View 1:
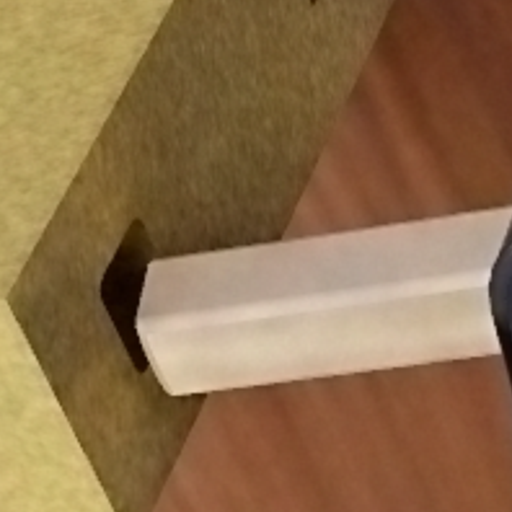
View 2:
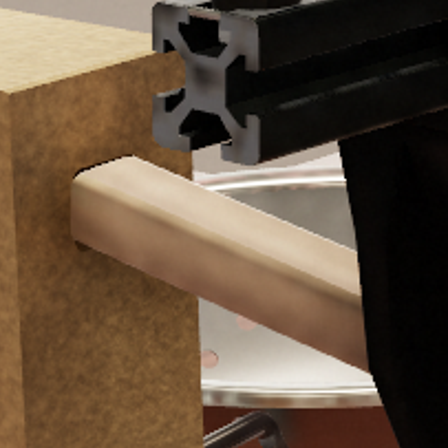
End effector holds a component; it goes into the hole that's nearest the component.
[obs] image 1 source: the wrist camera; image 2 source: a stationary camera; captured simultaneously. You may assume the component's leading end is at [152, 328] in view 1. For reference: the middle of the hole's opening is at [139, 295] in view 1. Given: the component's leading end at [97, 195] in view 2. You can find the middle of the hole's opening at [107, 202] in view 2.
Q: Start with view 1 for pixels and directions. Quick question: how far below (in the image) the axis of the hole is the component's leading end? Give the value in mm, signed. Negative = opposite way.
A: 2.2
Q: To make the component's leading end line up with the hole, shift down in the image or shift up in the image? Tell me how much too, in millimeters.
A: Up, 2.2 mm
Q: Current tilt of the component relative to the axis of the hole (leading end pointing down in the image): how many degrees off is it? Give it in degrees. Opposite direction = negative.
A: 6
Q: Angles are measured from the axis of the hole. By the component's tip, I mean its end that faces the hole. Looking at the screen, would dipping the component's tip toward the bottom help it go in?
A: No
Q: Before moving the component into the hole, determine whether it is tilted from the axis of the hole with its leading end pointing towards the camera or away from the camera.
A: Towards
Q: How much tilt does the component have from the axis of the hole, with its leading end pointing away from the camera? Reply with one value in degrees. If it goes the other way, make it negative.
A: -7
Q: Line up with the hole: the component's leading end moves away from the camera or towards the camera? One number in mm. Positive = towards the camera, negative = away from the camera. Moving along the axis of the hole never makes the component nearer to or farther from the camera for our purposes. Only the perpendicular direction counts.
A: 0.4
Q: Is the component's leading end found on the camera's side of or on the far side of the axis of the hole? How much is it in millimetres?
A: Far side, 0.4 mm
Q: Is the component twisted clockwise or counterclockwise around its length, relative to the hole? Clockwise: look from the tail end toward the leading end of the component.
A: Counterclockwise
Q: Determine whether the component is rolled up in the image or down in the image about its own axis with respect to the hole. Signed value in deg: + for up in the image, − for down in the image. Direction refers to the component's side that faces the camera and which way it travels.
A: -5
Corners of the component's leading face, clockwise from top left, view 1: [142, 255], [180, 329], [163, 402], [123, 327]
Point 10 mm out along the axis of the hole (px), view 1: [272, 292]
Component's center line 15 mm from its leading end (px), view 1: [364, 302]
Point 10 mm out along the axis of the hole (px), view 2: [189, 220]
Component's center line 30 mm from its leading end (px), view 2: [350, 303]
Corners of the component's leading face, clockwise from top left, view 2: [68, 173], [128, 149], [127, 216], [67, 241]
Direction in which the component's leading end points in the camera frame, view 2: [-0.67, -0.29, 0.69]
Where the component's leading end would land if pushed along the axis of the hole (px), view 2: [91, 194]
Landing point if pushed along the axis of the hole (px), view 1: [142, 329]
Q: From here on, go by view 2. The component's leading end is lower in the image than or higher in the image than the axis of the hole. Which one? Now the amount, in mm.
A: Higher, 0.5 mm
